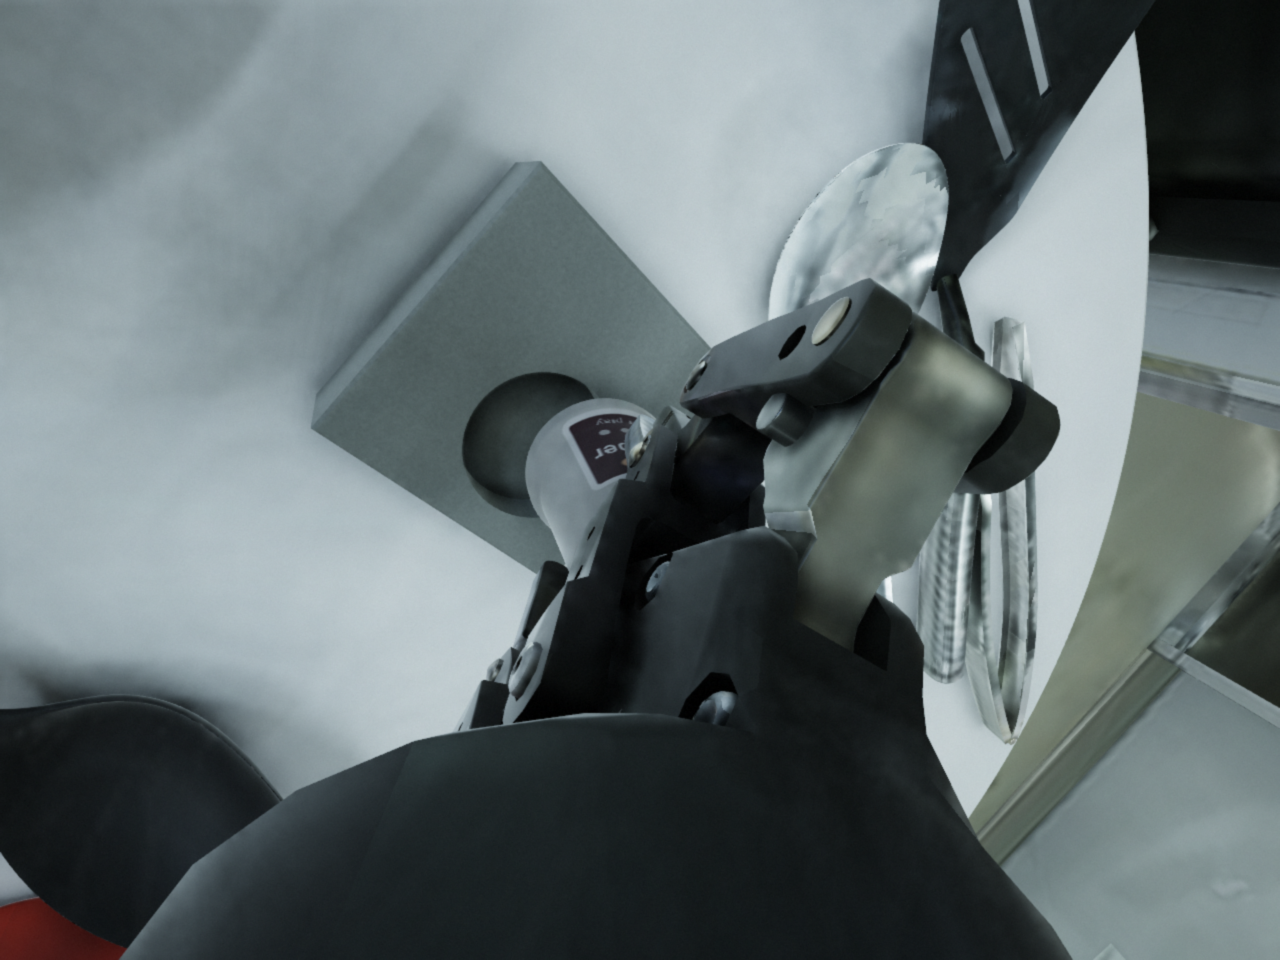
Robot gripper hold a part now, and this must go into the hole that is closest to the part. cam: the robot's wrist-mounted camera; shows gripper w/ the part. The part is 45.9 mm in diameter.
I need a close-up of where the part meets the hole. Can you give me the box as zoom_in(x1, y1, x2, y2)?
zoom_in(400, 280, 860, 740)
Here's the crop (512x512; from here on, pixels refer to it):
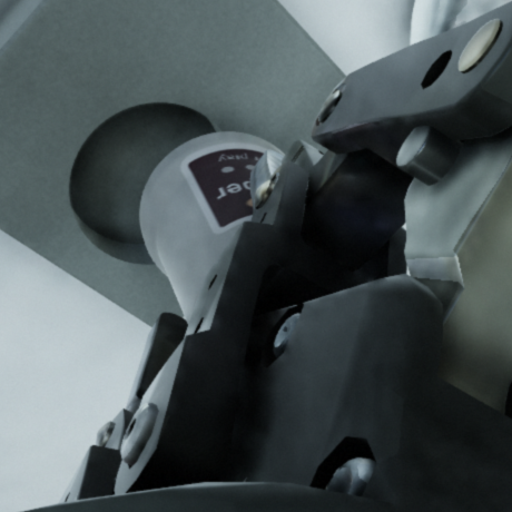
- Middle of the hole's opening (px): (157, 187)
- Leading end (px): (222, 209)
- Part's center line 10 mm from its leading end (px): (230, 225)
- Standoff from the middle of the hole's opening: 9.6 mm
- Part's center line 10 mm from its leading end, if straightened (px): (234, 223)
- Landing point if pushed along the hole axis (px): (212, 196)
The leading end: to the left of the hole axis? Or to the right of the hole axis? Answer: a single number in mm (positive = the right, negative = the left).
15.6
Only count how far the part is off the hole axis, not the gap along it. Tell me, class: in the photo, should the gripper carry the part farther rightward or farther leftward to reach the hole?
It should carry it farther leftward.
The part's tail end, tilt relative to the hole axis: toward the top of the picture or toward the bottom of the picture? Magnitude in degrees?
Down, 2.5 degrees
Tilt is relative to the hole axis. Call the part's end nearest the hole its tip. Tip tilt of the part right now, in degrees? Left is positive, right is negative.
-5.9°
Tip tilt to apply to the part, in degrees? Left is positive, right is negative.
+5.9°
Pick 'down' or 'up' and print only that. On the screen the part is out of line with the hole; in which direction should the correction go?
up
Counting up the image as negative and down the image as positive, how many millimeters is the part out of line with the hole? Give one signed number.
+5.3 mm
